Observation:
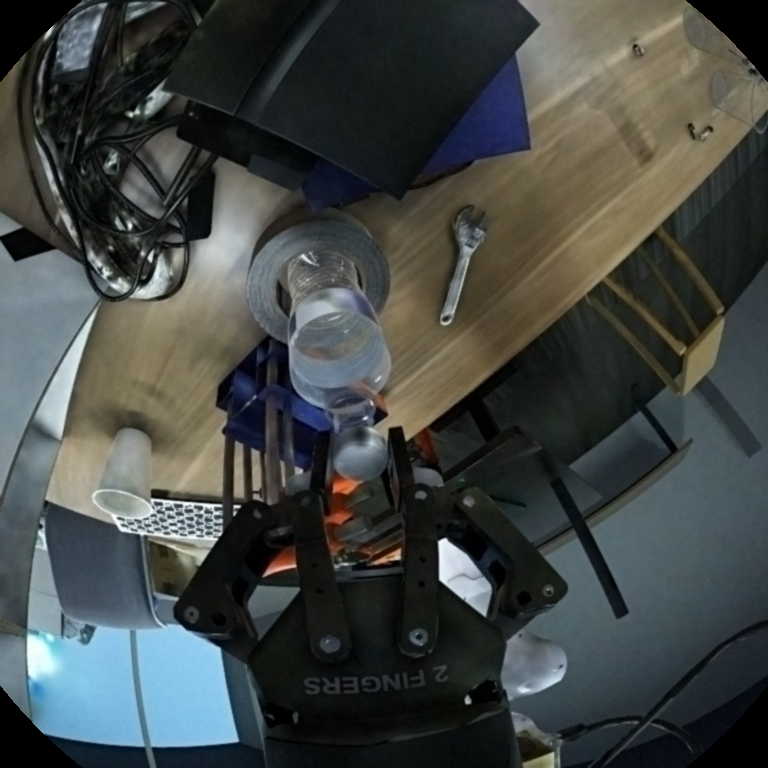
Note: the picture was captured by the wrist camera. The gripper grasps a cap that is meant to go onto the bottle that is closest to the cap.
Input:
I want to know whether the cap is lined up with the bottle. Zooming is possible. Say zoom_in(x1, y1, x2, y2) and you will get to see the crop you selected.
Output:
zoom_in(300, 380, 400, 480)
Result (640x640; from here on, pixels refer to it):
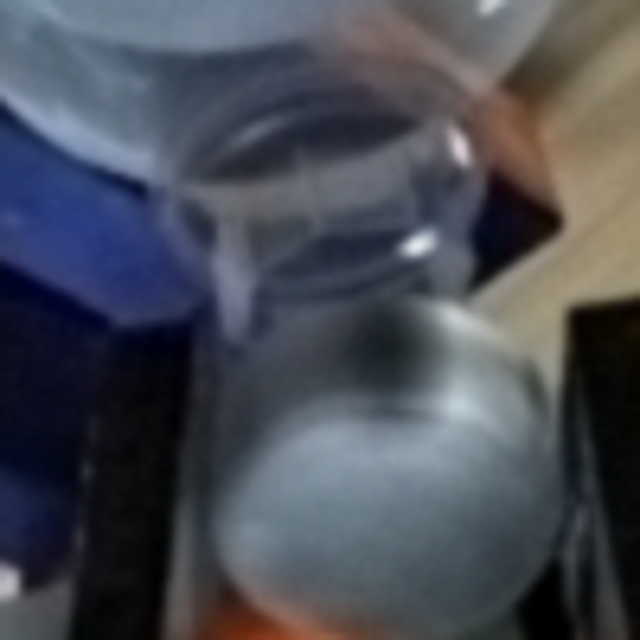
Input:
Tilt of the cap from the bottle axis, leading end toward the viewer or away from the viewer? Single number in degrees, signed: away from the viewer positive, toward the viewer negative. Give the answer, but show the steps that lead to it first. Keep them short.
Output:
If it were straight, the cap would be seen about 57° from end-on
It's seen about 41° from end-on
Its tail end leans 57 - 41 = 16° toward the viewer, so its leading end points away from the viewer
Final answer: 16
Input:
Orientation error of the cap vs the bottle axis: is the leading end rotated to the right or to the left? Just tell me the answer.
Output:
right
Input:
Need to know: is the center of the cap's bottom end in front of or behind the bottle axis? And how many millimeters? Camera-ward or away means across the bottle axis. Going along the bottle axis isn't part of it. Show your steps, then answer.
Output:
Leading end at [383, 430], bottle at [352, 301]
Gap along the axis ≈ 15.5 mm
Pushed straight on, it lands at [343, 277]
Its miss has a component of 25.4 px toward the viewer
Scale that way ≈ 7.28 px/mm
Offset = 25.4 / 7.28 = 3.5 mm
Final answer: in front, 3.5 mm
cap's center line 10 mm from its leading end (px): [387, 518]
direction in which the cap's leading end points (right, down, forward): [-0.09, -0.51, 0.86]
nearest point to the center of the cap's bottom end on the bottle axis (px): [392, 452]
